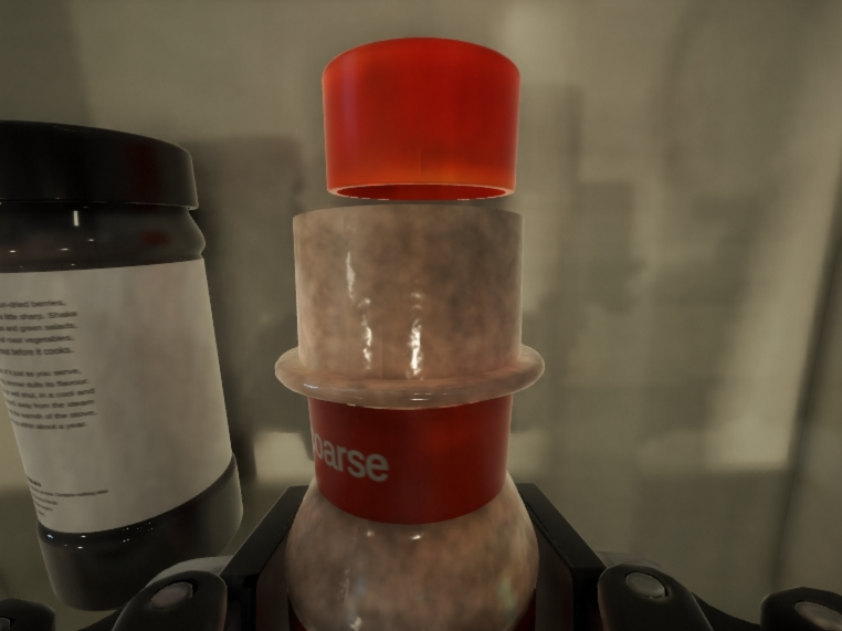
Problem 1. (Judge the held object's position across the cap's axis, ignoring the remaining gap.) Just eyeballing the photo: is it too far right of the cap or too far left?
It's too far left.

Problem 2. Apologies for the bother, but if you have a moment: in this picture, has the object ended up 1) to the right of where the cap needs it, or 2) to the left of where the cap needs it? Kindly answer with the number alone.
2

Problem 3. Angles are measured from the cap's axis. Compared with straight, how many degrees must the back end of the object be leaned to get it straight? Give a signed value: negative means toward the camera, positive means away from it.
+6°

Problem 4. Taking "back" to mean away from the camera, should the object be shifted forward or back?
back

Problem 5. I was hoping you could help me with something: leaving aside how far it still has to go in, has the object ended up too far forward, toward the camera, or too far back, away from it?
forward
